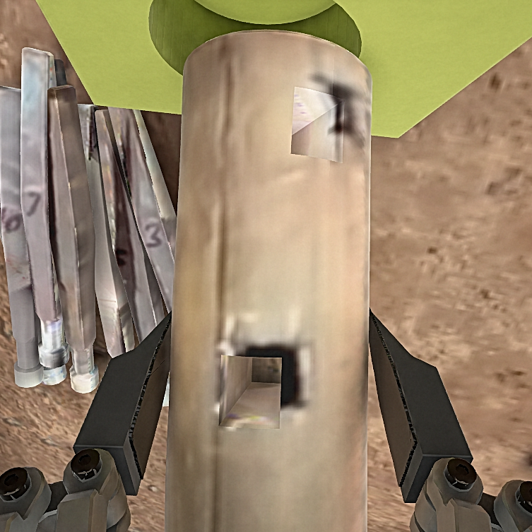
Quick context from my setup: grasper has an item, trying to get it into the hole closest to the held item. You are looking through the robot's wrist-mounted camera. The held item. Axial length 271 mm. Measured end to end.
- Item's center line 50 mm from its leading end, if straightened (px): (266, 227)
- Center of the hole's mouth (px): (251, 50)

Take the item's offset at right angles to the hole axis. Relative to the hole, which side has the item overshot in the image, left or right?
Right

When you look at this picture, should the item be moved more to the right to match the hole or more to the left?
left
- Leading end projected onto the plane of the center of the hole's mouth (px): (274, 74)

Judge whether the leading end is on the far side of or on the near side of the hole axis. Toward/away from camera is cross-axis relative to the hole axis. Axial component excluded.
Far side
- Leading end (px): (274, 82)
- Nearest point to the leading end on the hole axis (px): (251, 58)
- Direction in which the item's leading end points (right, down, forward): [0.03, -1.00, 0.05]
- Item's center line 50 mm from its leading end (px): (269, 227)
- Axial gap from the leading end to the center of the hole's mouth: 2.7 mm

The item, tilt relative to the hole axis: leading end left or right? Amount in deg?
Left, 1°
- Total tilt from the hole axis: 1°
